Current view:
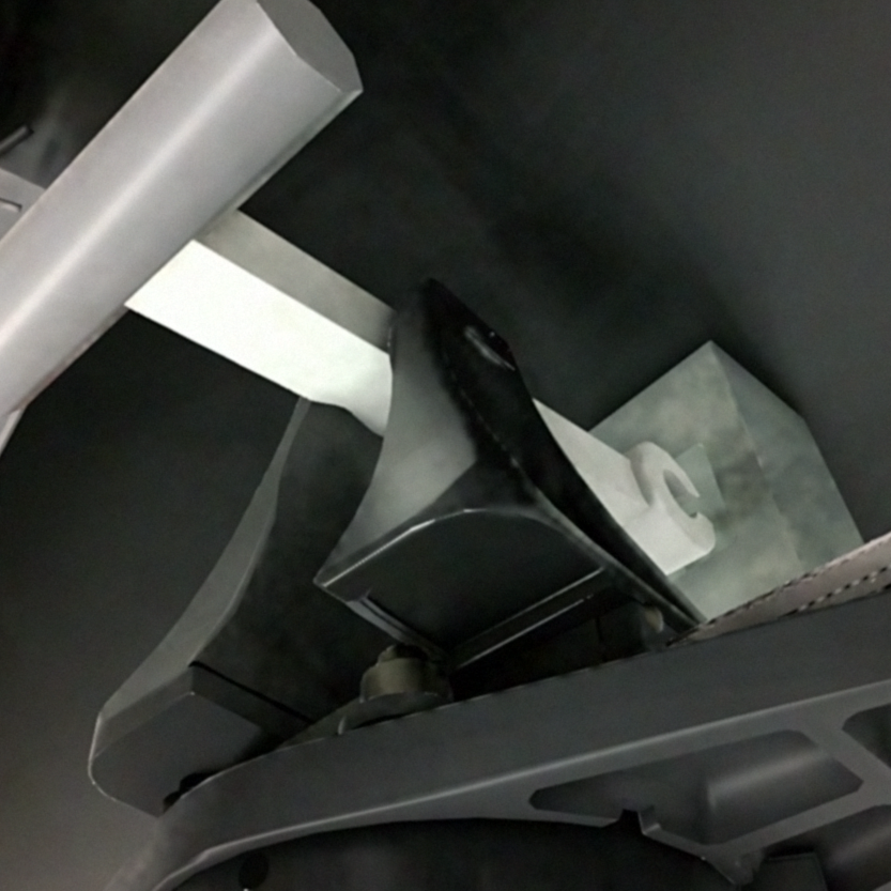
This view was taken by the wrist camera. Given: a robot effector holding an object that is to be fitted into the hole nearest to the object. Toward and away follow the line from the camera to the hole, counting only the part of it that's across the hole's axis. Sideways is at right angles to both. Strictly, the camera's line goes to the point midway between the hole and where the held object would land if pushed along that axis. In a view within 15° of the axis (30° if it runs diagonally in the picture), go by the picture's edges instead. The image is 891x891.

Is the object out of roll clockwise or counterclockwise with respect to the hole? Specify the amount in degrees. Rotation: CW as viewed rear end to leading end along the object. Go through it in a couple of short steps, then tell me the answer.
Across its leading end, its midline runs from (627, 555) to (707, 511)
Matched to the hole, that would run from (628, 556) to (707, 510)
So it's rolled about 1° clockwise
Answer: Clockwise, 1°
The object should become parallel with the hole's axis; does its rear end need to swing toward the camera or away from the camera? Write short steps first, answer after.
If it were straight, the object would be seen about 48° from end-on
It's seen about 32° from end-on
Its rear end leans 48 - 32 = 16° toward the camera, so its leading end points away from the camera
Answer: Away
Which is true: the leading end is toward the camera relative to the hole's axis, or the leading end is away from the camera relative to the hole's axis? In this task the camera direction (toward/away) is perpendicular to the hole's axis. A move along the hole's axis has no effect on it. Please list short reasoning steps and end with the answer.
Leading end at (667, 533), hole at (671, 519)
Gap along the axis ≈ 5.4 mm
Pushed straight in, it lands at (683, 545)
Its miss has a component of 25.2 px toward the camera
Scale that way ≈ 3.2 px/mm
Offset = 25.2 / 3.2 = 7.9 mm
Answer: Toward
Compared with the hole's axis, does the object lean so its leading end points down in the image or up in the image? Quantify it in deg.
Up, 3°
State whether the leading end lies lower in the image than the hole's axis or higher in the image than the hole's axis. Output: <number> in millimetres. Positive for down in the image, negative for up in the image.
3.1
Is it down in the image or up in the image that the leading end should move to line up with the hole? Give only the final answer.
Up
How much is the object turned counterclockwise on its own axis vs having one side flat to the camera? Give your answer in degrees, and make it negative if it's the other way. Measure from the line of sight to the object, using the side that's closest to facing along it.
-34
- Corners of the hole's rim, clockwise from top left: (614, 501), (701, 440), (737, 540), (639, 601)
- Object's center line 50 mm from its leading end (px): (533, 457)
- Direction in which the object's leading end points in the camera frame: [0.67, 0.35, 0.65]
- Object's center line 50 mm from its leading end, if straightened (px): (501, 416)
